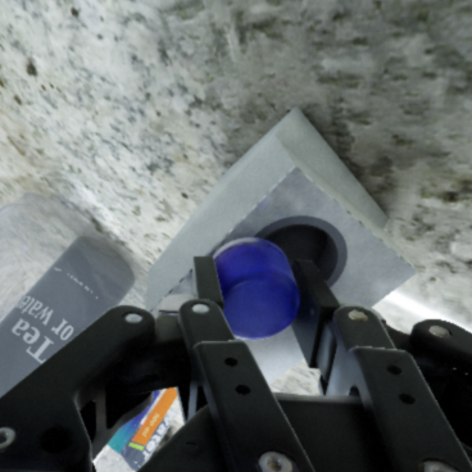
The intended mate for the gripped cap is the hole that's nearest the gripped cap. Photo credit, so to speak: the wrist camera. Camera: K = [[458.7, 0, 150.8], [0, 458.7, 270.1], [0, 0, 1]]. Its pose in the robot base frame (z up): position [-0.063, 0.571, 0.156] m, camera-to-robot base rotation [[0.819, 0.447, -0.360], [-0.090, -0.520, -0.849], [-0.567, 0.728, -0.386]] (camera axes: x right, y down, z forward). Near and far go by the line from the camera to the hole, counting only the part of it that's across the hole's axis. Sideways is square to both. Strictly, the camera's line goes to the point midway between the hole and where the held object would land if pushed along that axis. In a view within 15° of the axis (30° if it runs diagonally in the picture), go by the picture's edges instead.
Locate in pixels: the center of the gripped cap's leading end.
(247, 273)
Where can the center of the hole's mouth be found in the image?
(293, 262)
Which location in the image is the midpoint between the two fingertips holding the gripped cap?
(248, 282)
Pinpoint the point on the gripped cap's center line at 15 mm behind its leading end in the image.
(253, 295)
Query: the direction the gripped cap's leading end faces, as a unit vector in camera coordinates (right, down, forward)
[0.05, -0.52, 0.85]
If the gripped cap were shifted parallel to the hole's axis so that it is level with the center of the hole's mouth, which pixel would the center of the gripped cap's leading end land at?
(246, 270)
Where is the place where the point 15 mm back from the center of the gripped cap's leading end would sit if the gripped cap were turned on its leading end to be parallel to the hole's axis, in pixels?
(253, 296)
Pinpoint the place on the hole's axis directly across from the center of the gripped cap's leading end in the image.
(294, 265)
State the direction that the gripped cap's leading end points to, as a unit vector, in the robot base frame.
[-0.50, -0.46, -0.73]
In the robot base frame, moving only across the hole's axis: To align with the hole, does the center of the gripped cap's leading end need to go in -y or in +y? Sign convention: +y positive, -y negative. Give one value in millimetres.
+2
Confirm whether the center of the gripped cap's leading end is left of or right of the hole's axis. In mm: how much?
17 mm left
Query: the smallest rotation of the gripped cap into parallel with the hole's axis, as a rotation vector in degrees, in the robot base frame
[1, 1, -1]
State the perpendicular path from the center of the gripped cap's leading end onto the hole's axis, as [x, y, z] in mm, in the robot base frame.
[13.6, 2.1, -10.8]
